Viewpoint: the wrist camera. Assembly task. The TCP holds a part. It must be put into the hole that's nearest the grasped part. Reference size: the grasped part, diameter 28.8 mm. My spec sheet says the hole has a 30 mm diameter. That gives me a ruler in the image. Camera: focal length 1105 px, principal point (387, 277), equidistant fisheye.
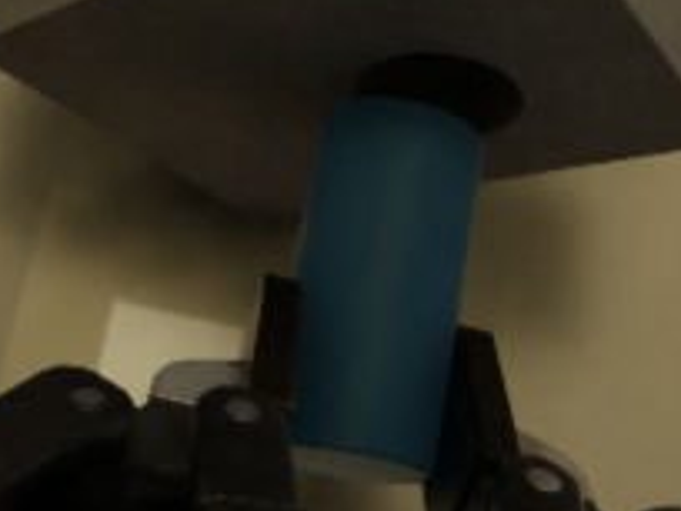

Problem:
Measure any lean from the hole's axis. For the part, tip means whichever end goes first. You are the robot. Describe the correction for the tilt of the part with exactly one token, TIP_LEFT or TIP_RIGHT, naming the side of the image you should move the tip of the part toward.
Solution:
TIP_LEFT
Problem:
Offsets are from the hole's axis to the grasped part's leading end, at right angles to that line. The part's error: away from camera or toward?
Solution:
Away from the camera.
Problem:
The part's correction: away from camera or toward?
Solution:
Toward the camera.
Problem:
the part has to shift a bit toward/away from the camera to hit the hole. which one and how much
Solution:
toward, 3.9 mm
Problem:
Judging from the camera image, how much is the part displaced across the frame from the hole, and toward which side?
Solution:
5.4 mm toward the left
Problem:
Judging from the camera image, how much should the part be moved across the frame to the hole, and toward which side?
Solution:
5.4 mm toward the right
